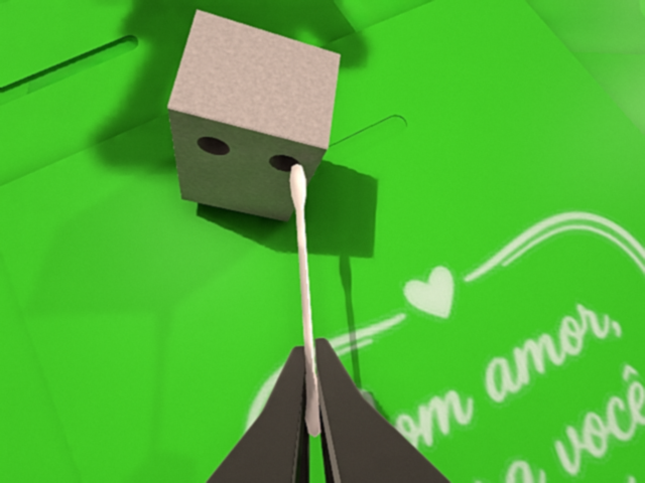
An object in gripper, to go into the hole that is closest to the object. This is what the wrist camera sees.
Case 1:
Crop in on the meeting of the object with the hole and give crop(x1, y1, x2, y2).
crop(210, 130, 360, 280)
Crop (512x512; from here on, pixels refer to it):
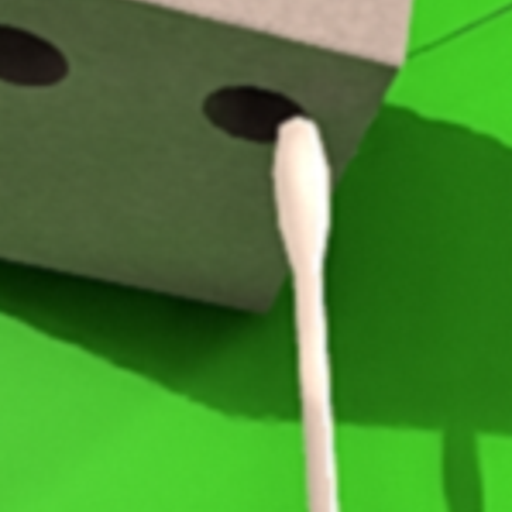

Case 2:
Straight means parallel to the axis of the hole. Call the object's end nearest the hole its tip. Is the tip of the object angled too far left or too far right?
Too far left

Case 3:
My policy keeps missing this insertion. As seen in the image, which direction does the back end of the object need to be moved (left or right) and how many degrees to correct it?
Left, 11 degrees

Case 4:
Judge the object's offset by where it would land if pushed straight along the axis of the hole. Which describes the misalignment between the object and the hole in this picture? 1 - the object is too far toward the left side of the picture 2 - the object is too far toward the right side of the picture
2

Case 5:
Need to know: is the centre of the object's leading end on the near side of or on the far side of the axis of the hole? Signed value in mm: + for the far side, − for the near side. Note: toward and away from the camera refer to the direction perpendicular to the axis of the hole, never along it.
-3.7

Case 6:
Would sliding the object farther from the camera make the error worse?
No

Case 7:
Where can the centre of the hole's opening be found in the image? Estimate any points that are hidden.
x=256, y=115

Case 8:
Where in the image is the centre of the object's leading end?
x=297, y=117

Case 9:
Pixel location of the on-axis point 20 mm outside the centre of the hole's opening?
x=223, y=308

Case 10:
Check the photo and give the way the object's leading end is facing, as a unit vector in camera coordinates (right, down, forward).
[-0.08, -0.94, 0.32]

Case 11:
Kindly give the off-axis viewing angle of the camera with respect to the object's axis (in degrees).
60 degrees

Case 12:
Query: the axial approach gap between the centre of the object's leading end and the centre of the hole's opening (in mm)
1.5 mm

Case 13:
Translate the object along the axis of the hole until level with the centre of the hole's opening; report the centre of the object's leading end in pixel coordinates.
x=299, y=103

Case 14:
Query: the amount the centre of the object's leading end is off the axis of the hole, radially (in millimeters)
5.3 mm
